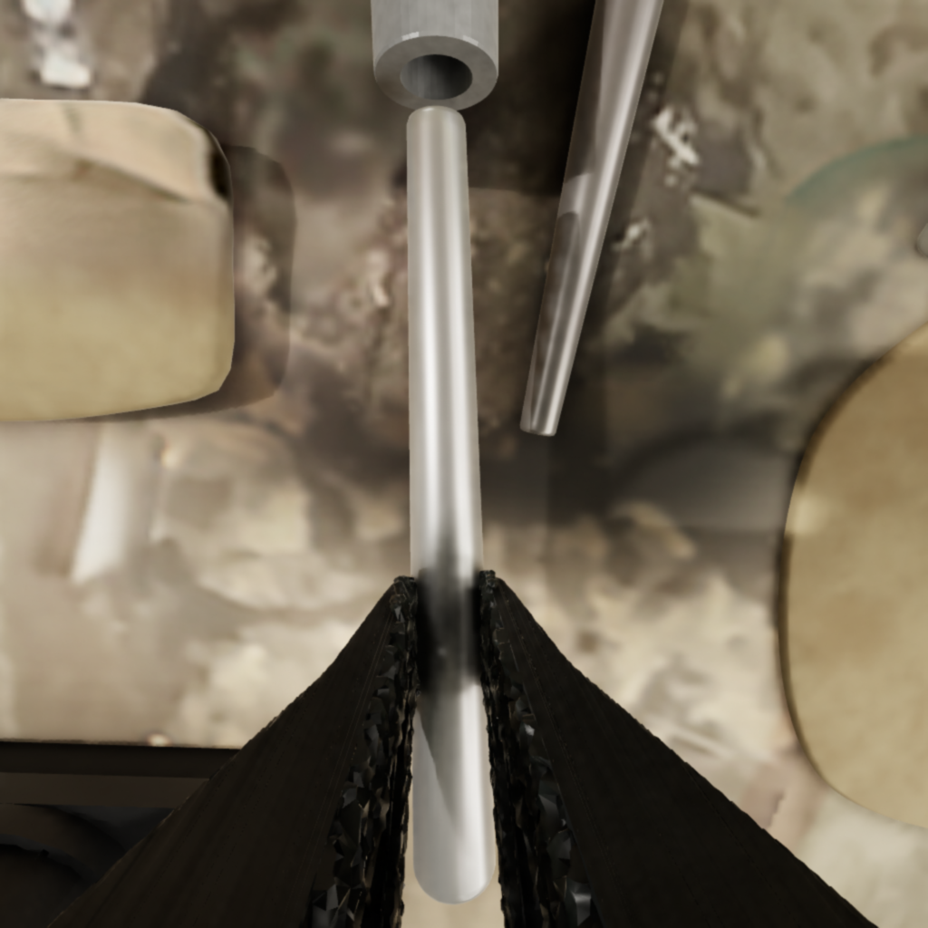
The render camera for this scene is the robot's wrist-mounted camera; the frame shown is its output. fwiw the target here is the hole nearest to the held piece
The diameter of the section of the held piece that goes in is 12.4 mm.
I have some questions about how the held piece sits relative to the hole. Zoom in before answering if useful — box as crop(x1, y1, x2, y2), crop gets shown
crop(200, 0, 630, 430)
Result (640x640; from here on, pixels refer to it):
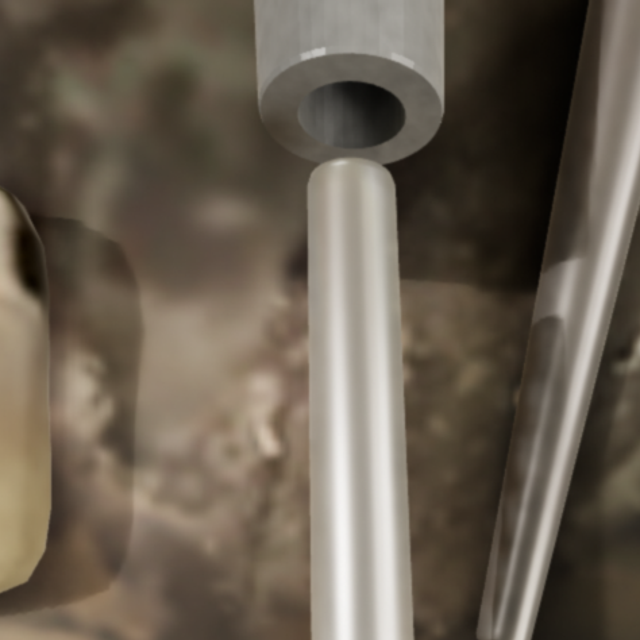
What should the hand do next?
Move the held piece 3.9 mm away from the camera. Then guide it straight in.
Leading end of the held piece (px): [351, 178]
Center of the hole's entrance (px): [351, 117]
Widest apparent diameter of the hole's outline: 108 px
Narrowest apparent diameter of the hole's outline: 67 px
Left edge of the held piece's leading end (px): [306, 178]
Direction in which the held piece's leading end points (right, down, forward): [-0.02, -0.99, -0.15]
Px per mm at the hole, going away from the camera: 5.1
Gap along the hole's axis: 8.7 mm
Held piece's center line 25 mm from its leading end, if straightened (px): [356, 400]
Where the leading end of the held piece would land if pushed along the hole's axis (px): [349, 96]
